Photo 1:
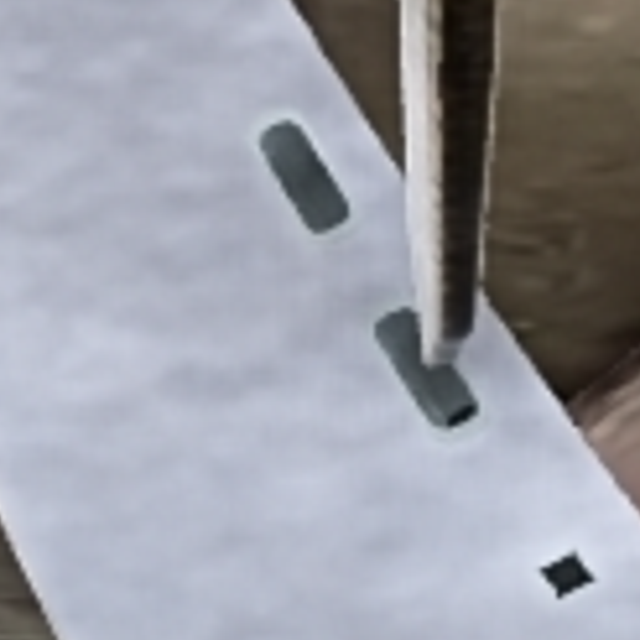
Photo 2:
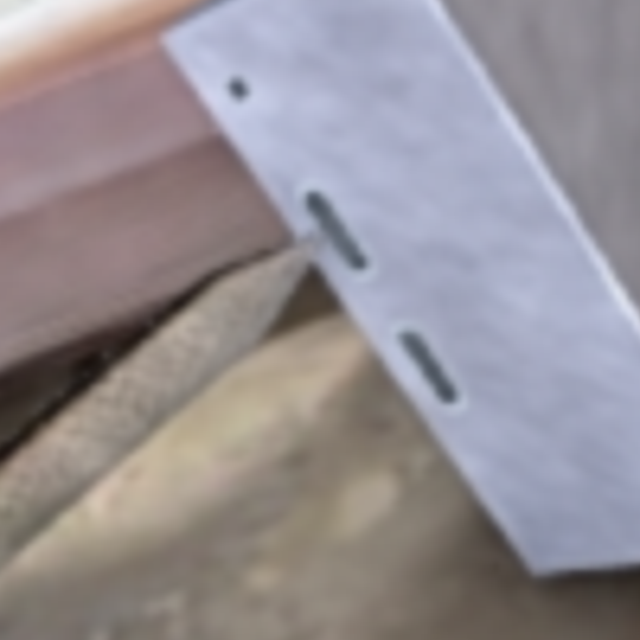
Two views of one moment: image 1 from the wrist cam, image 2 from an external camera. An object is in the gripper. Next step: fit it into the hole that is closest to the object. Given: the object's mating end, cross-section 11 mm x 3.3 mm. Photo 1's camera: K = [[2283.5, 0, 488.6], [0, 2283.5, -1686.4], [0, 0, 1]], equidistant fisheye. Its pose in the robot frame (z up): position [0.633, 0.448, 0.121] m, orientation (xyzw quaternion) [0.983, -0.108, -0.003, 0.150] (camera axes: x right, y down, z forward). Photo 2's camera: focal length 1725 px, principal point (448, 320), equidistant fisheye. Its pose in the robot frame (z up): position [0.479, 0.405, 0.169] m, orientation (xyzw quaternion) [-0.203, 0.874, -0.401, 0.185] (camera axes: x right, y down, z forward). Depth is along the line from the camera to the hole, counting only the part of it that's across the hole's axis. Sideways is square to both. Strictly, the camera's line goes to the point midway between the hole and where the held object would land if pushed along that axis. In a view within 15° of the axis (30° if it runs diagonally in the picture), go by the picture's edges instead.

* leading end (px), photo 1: (440, 359)
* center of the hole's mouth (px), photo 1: (425, 368)
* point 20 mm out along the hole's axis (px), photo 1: (354, 273)
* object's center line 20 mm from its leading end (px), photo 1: (446, 234)
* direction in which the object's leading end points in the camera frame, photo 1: [-0.03, 0.98, 0.19]
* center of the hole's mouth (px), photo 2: (336, 232)
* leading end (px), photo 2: (318, 237)
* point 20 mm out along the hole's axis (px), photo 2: (240, 331)
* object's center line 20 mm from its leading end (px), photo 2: (196, 339)
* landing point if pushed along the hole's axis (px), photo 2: (325, 229)
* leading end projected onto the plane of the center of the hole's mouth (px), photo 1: (446, 366)

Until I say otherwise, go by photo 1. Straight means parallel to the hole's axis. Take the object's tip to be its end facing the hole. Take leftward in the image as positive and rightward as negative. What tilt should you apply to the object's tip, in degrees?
-15°

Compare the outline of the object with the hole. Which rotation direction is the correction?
Counterclockwise

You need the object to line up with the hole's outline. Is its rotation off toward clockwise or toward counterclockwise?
It's off toward clockwise.
